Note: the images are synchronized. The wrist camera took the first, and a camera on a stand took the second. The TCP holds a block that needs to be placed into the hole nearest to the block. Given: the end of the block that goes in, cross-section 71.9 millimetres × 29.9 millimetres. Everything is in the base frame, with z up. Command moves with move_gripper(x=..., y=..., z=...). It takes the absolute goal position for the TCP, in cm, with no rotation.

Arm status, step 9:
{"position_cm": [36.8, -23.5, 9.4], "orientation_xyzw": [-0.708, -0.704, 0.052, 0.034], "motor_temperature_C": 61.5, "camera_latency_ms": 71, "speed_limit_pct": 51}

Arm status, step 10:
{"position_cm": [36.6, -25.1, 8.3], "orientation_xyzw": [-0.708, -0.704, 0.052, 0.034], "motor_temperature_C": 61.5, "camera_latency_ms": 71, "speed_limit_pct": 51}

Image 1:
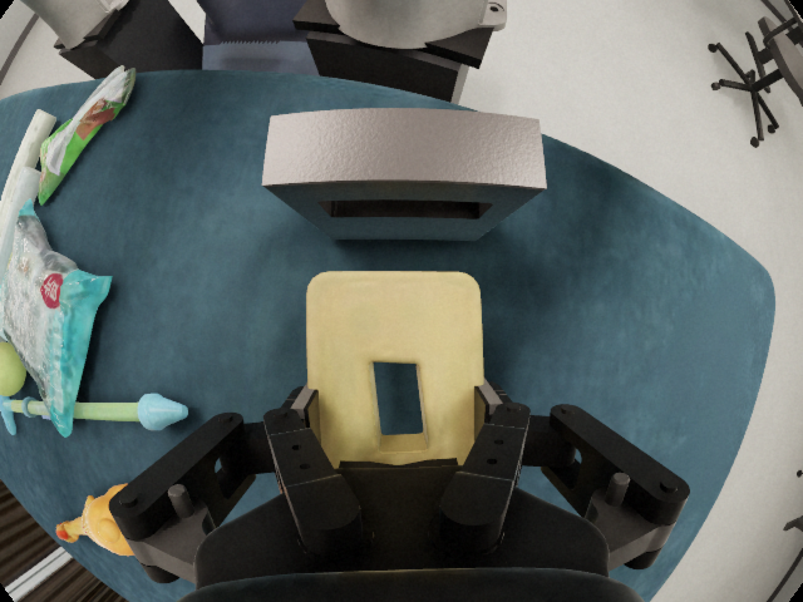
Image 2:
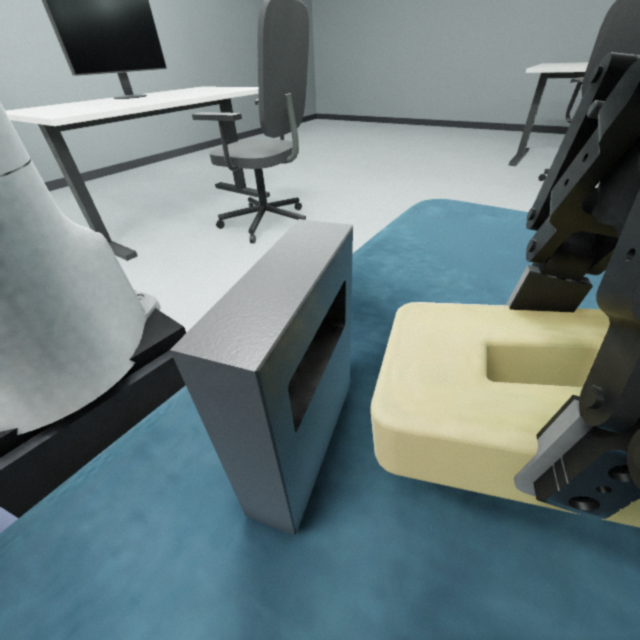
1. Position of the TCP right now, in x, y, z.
[36.6, -25.1, 8.3]
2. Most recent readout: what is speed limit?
51%
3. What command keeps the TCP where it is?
move_gripper(x=36.6, y=-25.1, z=8.3)
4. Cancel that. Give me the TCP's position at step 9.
[36.8, -23.5, 9.4]
